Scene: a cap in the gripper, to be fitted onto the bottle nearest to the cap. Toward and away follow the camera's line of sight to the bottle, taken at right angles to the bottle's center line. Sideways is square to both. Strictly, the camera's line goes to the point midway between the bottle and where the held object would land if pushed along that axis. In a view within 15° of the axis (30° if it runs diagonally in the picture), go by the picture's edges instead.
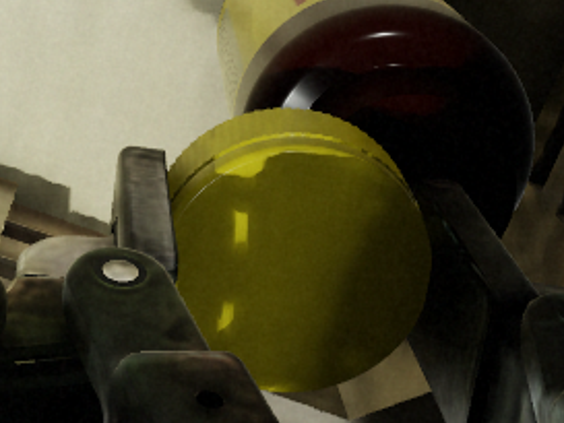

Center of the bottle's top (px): (411, 192)
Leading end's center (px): (280, 229)
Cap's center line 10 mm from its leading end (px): (289, 260)
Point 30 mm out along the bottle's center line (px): (461, 279)
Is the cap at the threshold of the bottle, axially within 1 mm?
No
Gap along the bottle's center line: 5 mm
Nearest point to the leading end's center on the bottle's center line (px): (418, 204)
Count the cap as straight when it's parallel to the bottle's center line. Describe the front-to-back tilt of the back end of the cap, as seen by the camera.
Leaning away from the camera
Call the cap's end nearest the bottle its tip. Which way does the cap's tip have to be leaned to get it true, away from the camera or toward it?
Away
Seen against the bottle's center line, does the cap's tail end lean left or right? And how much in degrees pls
Right, 1°
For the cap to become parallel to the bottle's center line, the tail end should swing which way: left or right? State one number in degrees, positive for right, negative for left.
-1
